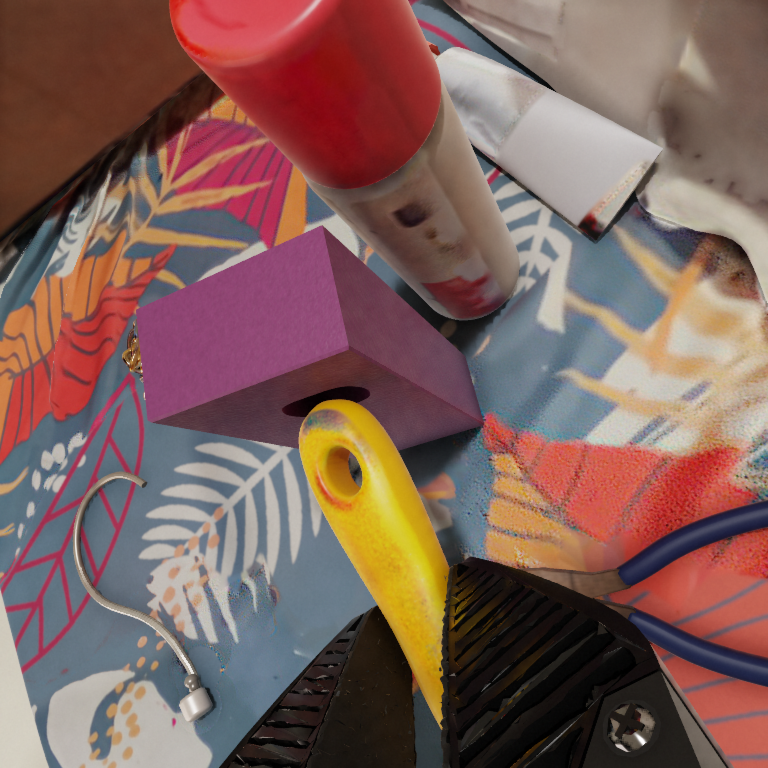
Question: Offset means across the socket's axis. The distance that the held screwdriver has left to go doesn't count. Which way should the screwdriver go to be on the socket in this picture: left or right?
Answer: right
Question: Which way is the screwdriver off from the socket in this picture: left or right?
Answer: left
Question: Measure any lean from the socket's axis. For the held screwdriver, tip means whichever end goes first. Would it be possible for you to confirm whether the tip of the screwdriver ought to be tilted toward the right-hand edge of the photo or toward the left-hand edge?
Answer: It ought to be tilted toward the right-hand edge.
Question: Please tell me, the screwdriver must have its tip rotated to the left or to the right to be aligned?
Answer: To the right.
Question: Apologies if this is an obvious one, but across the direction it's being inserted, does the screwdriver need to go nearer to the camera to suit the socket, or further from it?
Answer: further
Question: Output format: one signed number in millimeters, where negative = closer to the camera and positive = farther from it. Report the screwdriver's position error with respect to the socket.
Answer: -10.1
